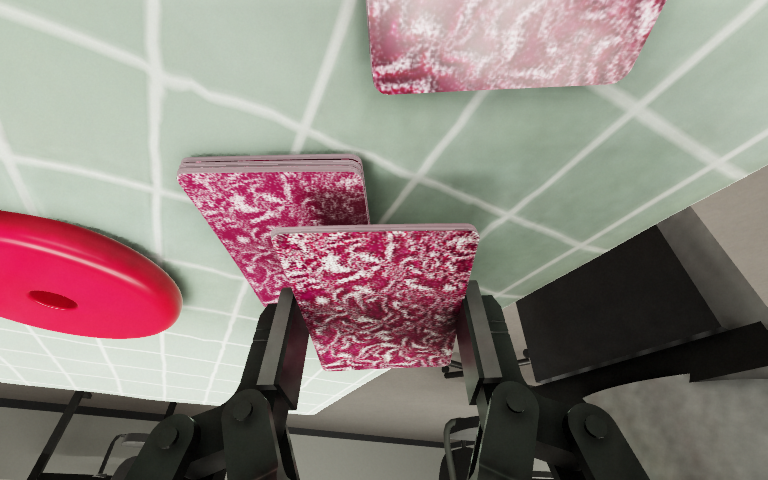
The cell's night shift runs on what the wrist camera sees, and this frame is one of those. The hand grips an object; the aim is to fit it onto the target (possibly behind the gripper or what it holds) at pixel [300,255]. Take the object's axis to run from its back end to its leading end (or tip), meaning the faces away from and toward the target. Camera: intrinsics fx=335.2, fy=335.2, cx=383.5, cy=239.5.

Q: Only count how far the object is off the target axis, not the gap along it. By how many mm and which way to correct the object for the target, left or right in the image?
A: 32.6 mm left

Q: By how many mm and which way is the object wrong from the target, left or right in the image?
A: 32.6 mm right

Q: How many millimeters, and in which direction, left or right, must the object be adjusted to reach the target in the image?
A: 32.6 mm, left

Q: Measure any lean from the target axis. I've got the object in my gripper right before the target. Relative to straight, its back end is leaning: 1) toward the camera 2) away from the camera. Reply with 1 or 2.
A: 1
